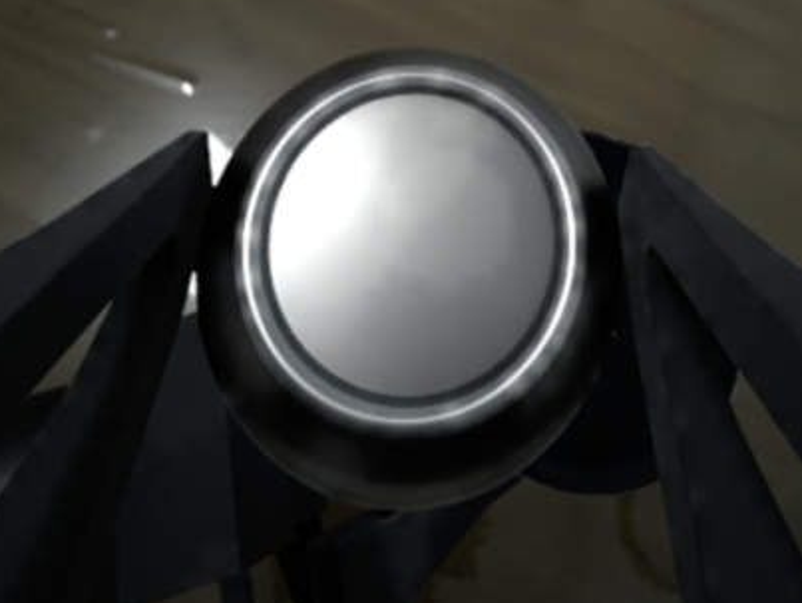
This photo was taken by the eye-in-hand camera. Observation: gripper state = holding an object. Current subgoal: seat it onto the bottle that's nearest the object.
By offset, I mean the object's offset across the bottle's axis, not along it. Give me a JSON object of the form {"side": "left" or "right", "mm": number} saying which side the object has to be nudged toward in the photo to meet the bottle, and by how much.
{"side": "right", "mm": 31}
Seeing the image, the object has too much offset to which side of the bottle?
The left
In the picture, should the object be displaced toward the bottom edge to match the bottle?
Yes
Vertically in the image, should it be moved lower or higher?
Lower
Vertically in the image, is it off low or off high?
High
